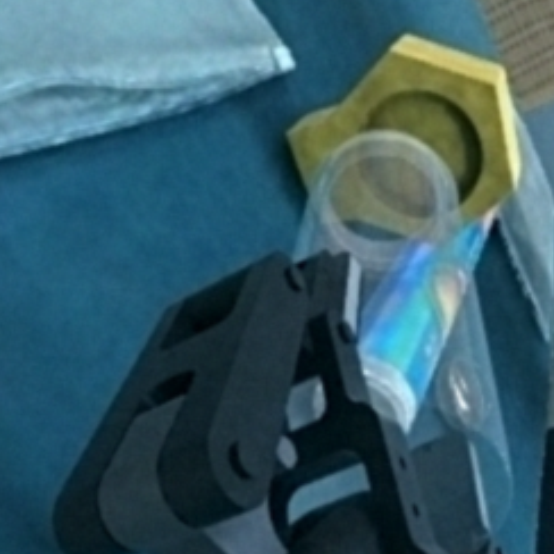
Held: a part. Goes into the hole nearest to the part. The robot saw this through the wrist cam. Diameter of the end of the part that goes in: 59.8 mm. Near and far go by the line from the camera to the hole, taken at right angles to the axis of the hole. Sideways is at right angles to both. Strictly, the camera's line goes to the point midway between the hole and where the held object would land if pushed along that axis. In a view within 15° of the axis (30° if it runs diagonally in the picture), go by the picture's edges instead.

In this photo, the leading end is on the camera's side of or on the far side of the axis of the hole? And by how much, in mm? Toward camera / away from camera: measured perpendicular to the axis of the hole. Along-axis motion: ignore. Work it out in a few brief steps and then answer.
Leading end at [384, 190], hole at [418, 157]
Gap along the axis ≈ 6.8 mm
Pushed straight in, it lands at [387, 184]
Its miss has a component of 39.1 px away from the camera
Scale that way ≈ 1.96 px/mm
Offset = 39.1 / 1.96 = 19.9 mm
=> far side, 19.9 mm
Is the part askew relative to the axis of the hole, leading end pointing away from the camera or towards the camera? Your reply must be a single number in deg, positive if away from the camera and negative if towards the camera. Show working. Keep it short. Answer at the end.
Leading end at [384, 190]
50 mm back along its center line: [382, 237]
If it were straight, that would be at [354, 237]
The difference has a component of 13.5 px towards the camera
At about 2.07 px/mm, that's 13.5 / 2.07 = 6.5 mm
Its back end leans asin(6.5 / 50) = 7° that way, so its leading end points away from the camera
=> +7
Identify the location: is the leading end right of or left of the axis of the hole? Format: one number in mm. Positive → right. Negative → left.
-5.7
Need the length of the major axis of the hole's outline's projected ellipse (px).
132 px
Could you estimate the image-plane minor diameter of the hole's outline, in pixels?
123 px
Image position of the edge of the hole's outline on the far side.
[387, 207]
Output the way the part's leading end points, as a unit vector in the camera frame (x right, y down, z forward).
[-0.01, -0.61, 0.79]
